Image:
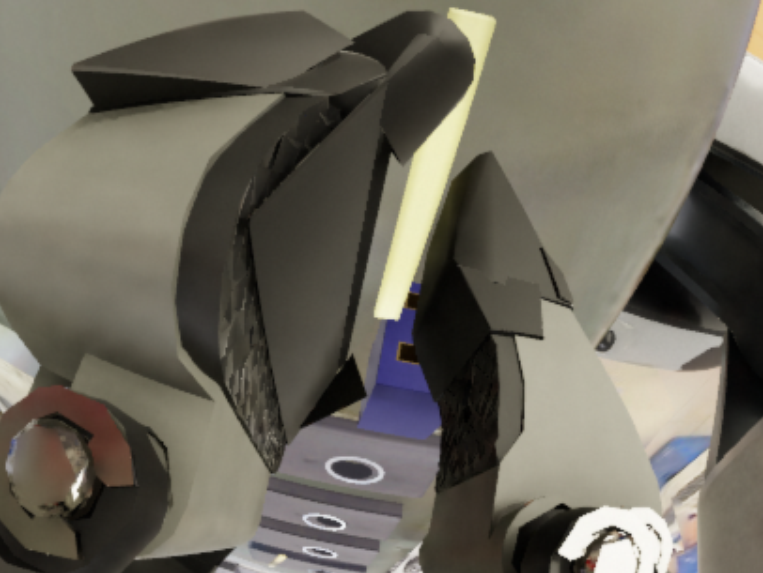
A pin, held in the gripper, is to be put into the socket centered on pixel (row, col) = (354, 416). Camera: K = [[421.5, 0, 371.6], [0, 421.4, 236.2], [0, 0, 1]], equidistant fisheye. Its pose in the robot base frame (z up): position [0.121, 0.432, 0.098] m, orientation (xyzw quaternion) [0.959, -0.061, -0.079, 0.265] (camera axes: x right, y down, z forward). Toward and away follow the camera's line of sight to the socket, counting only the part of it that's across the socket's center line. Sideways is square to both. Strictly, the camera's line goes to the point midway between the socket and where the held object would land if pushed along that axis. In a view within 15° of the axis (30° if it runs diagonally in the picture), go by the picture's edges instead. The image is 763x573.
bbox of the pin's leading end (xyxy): [374, 309, 398, 319]
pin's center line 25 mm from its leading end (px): (408, 243)
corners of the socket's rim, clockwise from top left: (401, 343), (434, 349), (432, 365), (398, 359)
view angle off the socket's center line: 27.1°
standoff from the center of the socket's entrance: 2.5 mm
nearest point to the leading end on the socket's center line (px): (419, 350)
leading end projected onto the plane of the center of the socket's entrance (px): (384, 320)
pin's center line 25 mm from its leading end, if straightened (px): (408, 246)

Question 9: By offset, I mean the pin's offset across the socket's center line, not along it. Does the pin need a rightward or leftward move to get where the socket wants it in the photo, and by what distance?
Rightward, 9.7 mm

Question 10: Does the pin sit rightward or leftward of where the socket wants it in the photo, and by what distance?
Leftward, 9.7 mm

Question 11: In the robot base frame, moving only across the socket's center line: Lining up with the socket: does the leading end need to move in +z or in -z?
+z

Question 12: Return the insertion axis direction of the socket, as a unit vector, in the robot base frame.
[-0.31, -0.90, -0.30]

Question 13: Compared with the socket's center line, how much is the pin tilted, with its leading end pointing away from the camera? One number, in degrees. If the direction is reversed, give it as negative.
-1.4

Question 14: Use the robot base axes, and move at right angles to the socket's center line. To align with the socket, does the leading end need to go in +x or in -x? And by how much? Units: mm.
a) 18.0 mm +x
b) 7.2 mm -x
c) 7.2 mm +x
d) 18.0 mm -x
c

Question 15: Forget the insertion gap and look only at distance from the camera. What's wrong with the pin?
Too far from the camera.

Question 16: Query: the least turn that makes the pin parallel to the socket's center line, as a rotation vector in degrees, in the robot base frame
[1, 0, 0]

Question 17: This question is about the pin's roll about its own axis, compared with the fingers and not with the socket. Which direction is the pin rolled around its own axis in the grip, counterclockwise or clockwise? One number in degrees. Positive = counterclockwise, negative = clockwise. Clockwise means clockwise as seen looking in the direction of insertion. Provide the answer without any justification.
5.2
